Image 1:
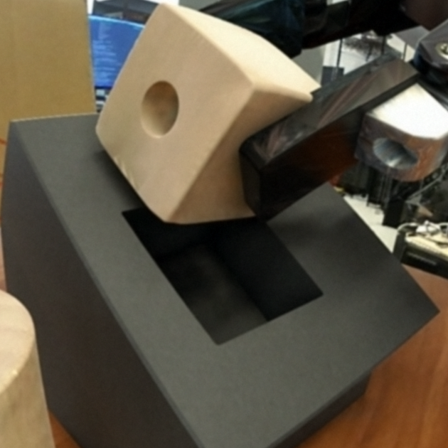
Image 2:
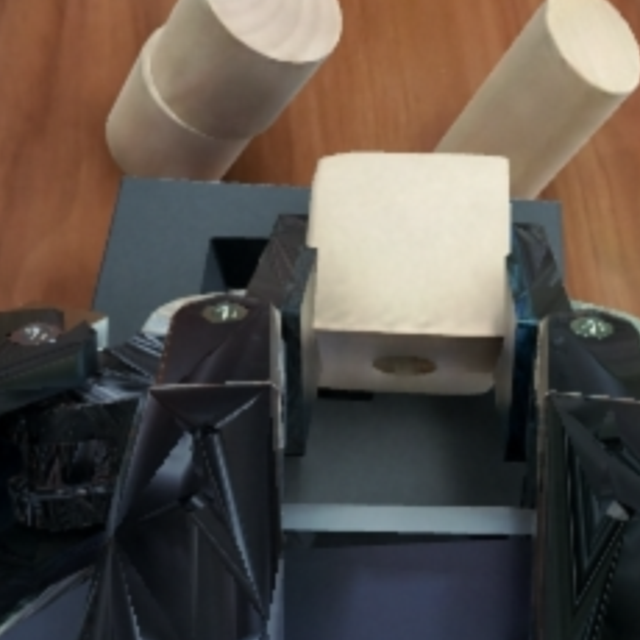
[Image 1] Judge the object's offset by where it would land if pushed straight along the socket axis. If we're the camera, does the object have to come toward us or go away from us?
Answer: toward us
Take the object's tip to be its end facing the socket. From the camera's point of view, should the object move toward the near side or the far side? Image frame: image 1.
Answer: Toward the near side.
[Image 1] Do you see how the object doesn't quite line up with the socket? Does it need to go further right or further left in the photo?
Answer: It needs to go further right.
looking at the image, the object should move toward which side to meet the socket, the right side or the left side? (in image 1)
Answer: the right side
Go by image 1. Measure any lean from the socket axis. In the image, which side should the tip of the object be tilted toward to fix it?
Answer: Right
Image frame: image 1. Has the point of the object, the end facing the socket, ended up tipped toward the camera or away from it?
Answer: Toward the camera
